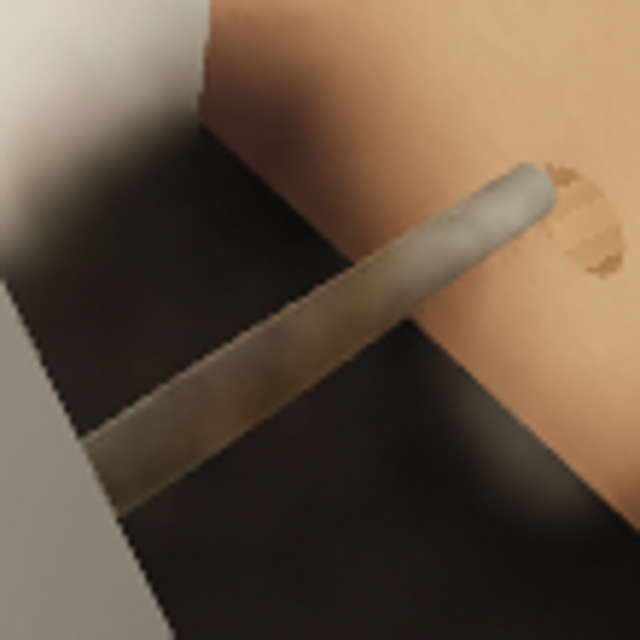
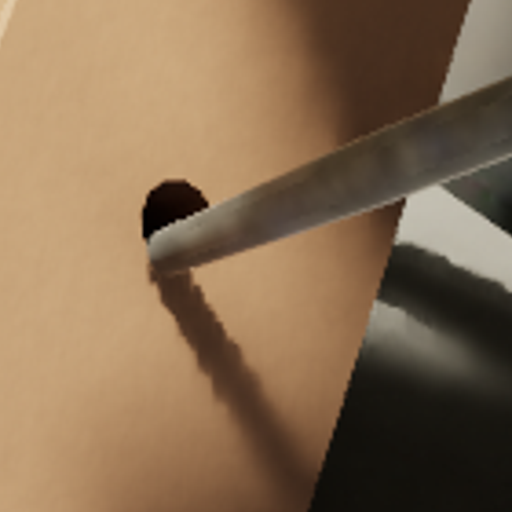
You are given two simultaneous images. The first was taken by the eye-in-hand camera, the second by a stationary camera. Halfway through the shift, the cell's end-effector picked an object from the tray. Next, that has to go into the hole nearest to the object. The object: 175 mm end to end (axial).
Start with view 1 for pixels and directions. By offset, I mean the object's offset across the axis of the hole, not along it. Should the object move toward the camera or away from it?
toward
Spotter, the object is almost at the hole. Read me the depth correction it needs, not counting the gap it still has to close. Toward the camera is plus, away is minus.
+0.7 mm
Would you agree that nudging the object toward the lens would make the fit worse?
No
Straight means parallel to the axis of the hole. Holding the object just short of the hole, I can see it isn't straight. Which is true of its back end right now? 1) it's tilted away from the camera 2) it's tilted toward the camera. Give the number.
2
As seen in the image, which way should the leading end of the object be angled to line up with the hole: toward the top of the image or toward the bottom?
bottom
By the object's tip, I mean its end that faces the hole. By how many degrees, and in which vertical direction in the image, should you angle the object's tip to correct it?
4° down
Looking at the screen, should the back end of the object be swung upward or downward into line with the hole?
upward
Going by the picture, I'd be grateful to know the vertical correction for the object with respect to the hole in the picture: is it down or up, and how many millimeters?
Down, 2.7 mm
